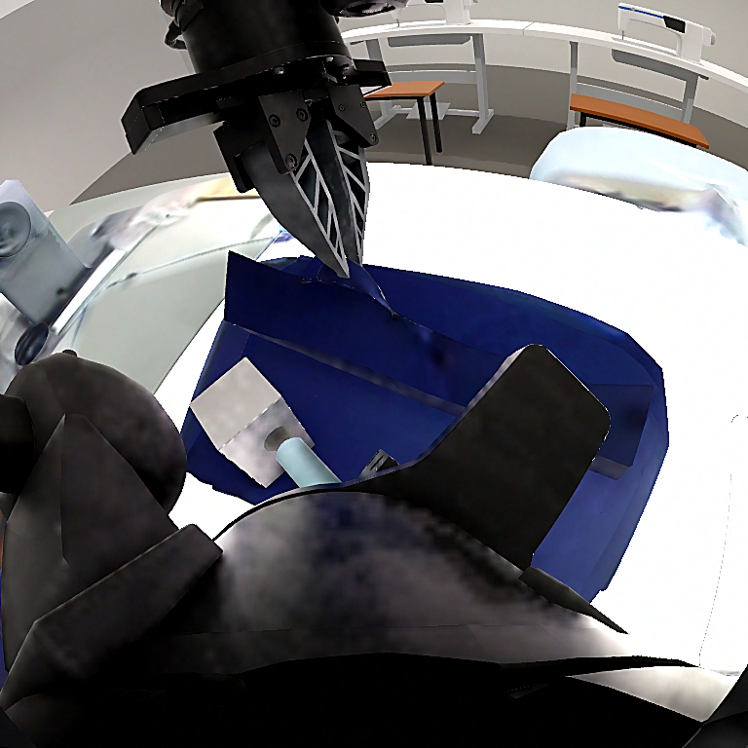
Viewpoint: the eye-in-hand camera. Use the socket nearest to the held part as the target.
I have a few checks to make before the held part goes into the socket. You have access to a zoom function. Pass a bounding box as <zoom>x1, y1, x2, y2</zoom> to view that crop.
<zoom>230, 380, 340, 490</zoom>
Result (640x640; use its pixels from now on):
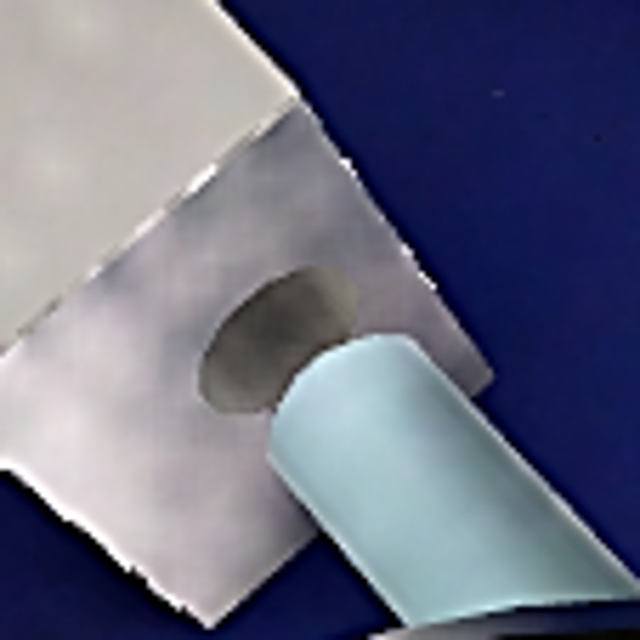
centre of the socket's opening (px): (280, 342)
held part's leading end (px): (332, 389)
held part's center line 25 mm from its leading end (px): (488, 570)
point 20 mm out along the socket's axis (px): (400, 480)
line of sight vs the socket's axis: 56 degrees
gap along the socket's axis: 9.3 mm
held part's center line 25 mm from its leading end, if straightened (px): (494, 571)
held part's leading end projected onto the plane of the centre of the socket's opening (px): (278, 326)

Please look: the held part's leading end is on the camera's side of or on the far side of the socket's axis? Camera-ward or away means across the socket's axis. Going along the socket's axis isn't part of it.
camera's side

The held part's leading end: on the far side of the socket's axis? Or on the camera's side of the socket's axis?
camera's side
